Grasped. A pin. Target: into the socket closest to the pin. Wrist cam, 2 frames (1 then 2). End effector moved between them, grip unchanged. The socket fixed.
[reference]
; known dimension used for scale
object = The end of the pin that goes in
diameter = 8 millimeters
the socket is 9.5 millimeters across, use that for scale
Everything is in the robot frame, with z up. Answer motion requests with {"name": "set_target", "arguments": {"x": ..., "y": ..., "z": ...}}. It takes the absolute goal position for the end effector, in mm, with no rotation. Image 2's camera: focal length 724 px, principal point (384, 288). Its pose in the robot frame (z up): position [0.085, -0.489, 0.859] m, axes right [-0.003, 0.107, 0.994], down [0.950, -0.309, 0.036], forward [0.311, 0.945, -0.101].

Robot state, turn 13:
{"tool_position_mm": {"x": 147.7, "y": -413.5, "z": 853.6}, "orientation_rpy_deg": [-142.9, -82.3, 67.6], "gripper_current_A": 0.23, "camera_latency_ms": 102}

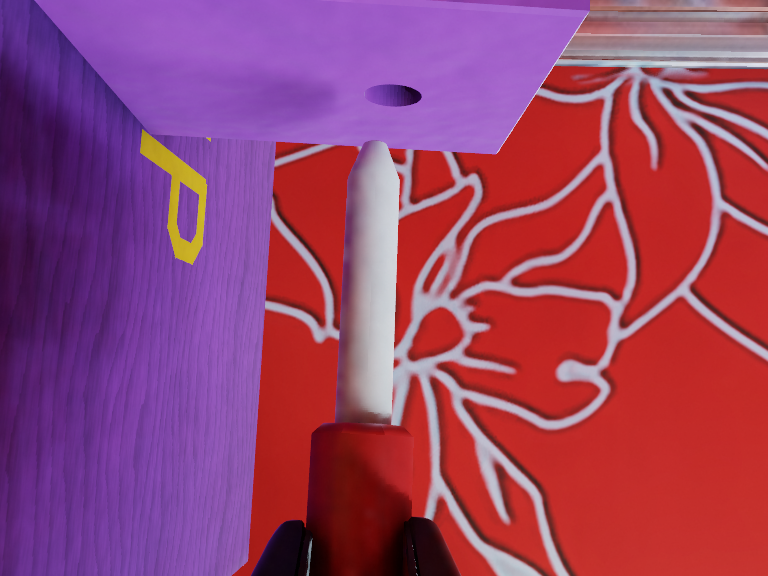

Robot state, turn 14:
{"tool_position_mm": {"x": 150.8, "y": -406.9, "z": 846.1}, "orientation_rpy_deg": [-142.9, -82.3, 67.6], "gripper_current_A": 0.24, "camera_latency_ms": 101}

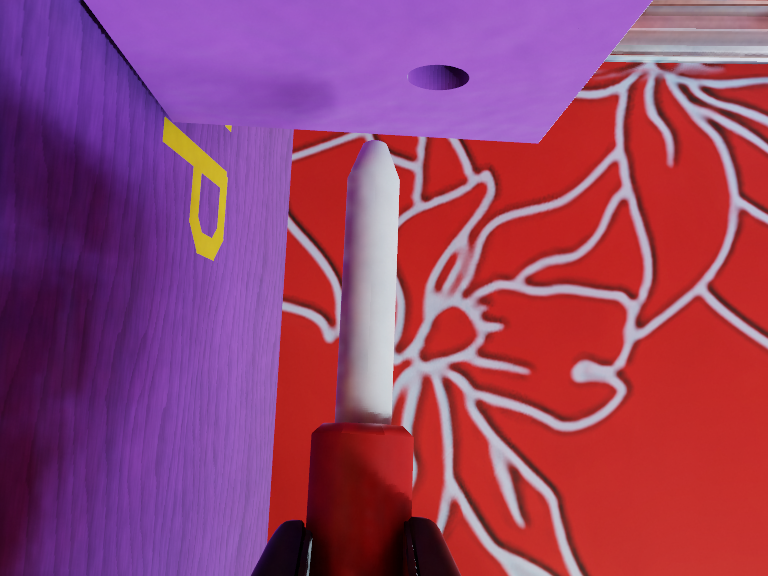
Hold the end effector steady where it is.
{"name": "set_target", "arguments": {"x": 150.8, "y": -406.9, "z": 846.1}}
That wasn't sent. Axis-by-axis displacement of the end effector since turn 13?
{"x": 3.1, "y": 6.6, "z": -7.5}
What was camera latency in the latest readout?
101 ms
